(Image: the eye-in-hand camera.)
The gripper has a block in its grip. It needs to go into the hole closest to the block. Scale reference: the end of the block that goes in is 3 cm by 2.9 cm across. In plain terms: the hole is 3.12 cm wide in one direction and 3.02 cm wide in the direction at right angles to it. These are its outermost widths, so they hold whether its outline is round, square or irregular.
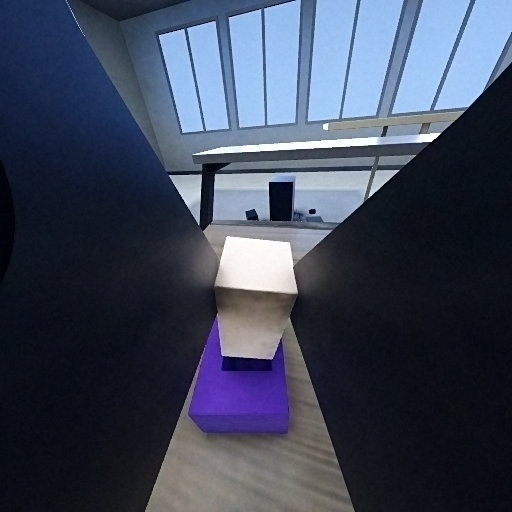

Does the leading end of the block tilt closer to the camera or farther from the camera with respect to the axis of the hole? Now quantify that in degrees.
9° farther
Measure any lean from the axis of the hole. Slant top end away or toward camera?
away
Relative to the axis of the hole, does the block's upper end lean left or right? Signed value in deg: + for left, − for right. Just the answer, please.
-8
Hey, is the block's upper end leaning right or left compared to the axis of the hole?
Right
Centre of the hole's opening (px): (247, 346)
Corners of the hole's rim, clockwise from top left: (228, 327), (269, 326), (272, 370), (220, 371)
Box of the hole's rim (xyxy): [220, 326, 272, 371]
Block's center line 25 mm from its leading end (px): (252, 312)
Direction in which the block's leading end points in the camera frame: [-0.10, 0.74, 0.66]
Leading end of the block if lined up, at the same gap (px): (245, 333)
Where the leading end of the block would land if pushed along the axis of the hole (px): (251, 346)
